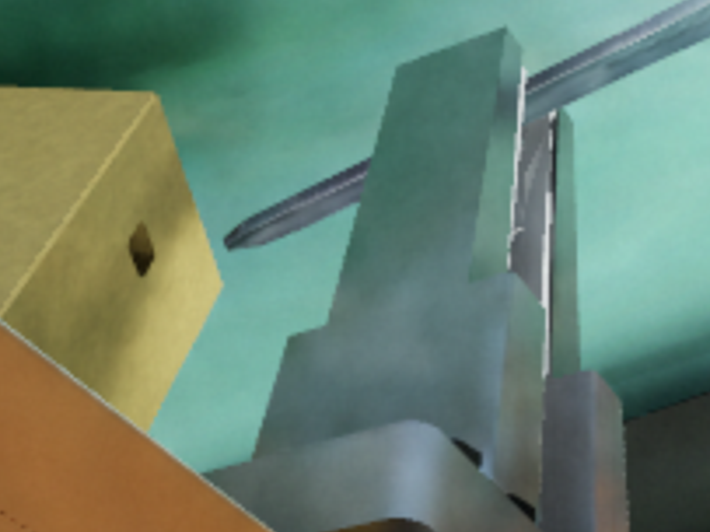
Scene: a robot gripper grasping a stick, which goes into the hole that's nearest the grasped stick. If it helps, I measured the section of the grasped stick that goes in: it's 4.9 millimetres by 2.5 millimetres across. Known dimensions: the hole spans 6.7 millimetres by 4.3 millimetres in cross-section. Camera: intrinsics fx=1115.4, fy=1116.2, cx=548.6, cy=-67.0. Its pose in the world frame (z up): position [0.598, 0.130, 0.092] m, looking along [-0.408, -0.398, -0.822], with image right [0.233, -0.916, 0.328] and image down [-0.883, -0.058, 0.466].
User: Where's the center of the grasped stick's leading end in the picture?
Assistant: (227, 244)

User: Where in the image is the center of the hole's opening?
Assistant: (141, 249)

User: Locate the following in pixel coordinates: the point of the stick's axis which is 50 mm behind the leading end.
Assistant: (566, 80)

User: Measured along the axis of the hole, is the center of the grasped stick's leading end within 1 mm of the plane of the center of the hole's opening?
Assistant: No

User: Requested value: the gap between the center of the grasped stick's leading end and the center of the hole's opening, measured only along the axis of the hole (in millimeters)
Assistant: 8 mm

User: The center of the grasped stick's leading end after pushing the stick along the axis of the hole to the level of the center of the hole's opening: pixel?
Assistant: (170, 240)

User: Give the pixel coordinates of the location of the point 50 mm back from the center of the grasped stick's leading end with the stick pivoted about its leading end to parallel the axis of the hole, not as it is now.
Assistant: (605, 268)

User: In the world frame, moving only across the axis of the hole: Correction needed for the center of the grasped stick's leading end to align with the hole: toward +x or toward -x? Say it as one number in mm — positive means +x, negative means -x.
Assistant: 3

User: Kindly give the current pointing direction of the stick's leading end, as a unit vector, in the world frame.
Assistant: [-0.65, 0.74, -0.18]

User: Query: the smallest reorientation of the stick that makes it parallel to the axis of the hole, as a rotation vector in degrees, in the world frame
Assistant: [-12, -15, -19]

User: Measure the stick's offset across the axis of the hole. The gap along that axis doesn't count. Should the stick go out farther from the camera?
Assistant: No

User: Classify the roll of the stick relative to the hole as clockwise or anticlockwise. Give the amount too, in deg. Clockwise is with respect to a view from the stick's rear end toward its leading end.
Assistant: Hard to tell from this view: somewhere between 23° clockwise and 18° anticlockwise. A closer look or another angle would help.

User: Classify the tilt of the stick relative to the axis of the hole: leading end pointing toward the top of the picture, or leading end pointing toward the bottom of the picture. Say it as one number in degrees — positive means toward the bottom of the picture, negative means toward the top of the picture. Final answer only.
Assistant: 26

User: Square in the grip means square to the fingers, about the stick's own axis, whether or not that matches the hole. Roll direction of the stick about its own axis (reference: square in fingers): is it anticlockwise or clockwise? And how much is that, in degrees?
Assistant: Hard to tell from this view: somewhere between 12° clockwise and 29° anticlockwise. A closer look or another angle would help.
